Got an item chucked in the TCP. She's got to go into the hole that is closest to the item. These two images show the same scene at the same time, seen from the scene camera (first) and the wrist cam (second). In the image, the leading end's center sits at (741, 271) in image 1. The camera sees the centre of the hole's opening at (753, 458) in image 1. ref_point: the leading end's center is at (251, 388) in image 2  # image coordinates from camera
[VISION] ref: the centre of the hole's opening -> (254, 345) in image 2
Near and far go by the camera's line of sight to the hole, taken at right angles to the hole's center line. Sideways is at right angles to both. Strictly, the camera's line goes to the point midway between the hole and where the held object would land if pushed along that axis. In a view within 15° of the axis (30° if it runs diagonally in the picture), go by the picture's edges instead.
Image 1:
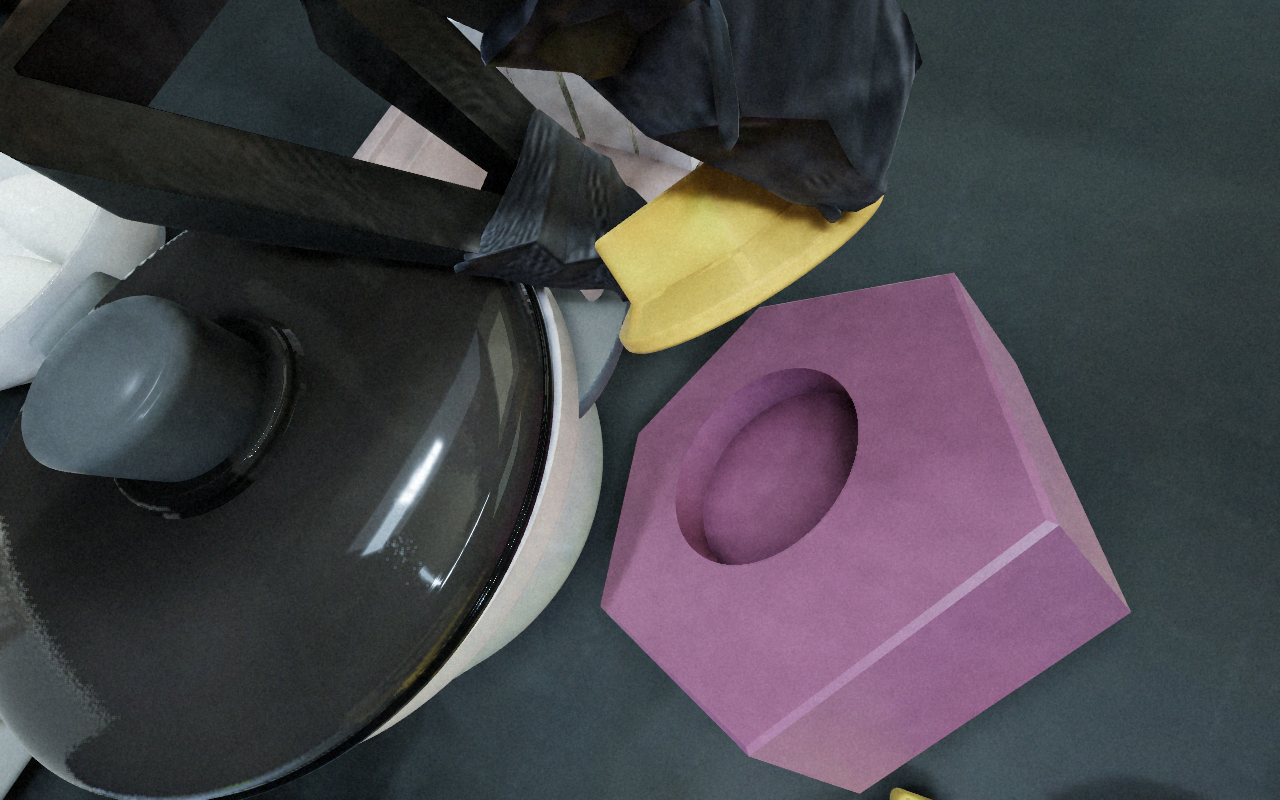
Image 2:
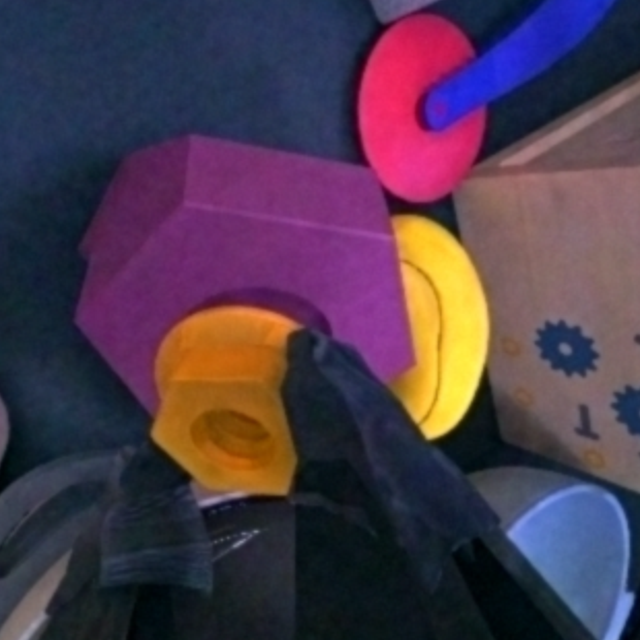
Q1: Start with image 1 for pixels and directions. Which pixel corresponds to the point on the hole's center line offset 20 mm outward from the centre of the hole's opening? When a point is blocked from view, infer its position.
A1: (670, 393)

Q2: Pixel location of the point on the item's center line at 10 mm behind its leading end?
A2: (699, 199)

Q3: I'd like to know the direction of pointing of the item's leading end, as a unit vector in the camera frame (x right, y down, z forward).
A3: [0.56, 0.77, 0.30]

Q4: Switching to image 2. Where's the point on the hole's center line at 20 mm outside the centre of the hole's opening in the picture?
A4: (255, 417)

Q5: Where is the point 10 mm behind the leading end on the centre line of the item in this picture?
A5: (236, 428)

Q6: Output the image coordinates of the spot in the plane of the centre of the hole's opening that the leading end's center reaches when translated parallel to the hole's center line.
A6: (250, 282)

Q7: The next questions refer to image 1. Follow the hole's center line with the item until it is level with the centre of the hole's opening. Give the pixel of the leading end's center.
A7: (858, 391)

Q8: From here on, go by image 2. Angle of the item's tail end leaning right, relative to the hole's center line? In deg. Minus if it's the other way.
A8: -14.8

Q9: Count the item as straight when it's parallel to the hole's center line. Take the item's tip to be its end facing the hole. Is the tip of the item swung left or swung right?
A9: It's swung right.

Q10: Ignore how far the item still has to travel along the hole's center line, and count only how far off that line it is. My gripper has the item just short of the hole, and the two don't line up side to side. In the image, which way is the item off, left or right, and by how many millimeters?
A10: Left, 1 mm

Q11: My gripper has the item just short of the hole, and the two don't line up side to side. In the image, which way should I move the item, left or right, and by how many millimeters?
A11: Right, 1 mm

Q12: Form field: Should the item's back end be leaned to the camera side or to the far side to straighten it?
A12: The back end should be leaned 10.7° to the far side.

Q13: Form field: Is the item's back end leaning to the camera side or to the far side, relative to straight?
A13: The back end leans 10.7° to the camera side.

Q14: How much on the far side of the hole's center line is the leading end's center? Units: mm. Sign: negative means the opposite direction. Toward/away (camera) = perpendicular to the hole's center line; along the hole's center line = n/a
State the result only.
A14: -20
